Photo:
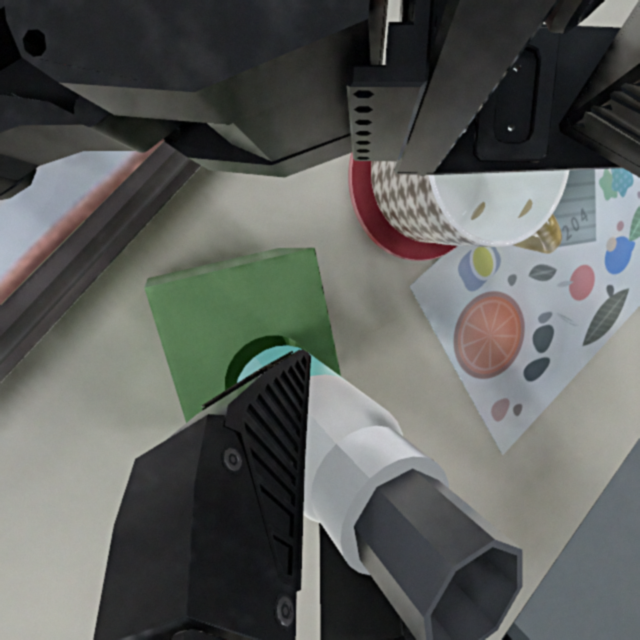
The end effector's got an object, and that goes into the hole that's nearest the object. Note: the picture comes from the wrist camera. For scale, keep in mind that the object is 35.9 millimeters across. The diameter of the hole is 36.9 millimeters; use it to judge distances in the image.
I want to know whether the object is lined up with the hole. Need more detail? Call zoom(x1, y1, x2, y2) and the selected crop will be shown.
zoom(150, 270, 510, 630)
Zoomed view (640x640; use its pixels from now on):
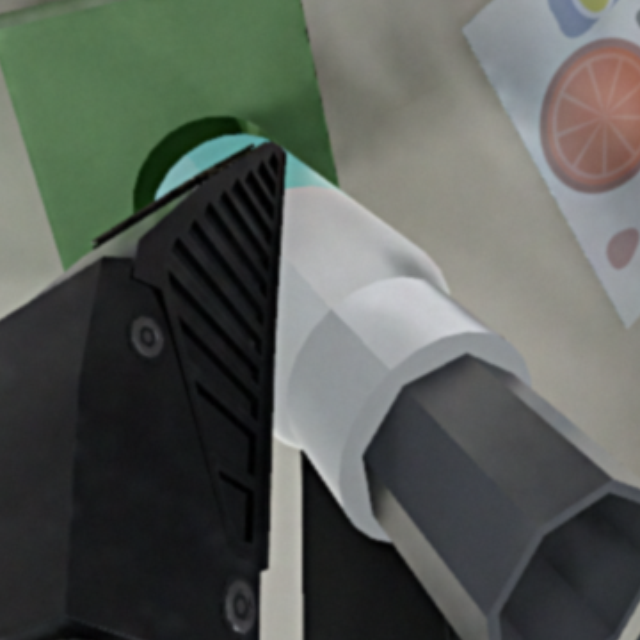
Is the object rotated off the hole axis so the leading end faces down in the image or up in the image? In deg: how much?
5° up
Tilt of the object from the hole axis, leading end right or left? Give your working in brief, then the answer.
Leading end at x=228, y=210
50 mm back along its center line: x=336, y=325
If it were straight, that would be at x=311, y=305
The difference has a component of 26.1 px right
At about 5.83 px/mm, that's 26.1 / 5.83 = 4.5 mm
Its rear end leans asin(4.5 / 50) = 5° that way, so its leading end points left
Answer: Left
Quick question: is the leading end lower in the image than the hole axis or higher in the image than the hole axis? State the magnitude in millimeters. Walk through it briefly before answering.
Leading end at x=228, y=210, hole at x=215, y=196
Gap along the axis ≈ 5.5 mm
Pushed straight in, it lands at x=221, y=202
Its miss has a component of 7.0 px down in the image
Scale that way ≈ 4.23 px/mm
Offset = 7.0 / 4.23 = 1.7 mm
Answer: 1.7 mm lower
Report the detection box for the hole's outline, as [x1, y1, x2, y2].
[133, 116, 292, 274]
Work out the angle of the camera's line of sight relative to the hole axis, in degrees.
22
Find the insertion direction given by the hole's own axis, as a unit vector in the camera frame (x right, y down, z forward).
[-0.36, -0.16, 0.92]
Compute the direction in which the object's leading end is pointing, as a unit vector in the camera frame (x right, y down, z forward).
[-0.44, -0.23, 0.87]
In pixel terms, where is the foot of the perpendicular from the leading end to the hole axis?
x=222, y=203
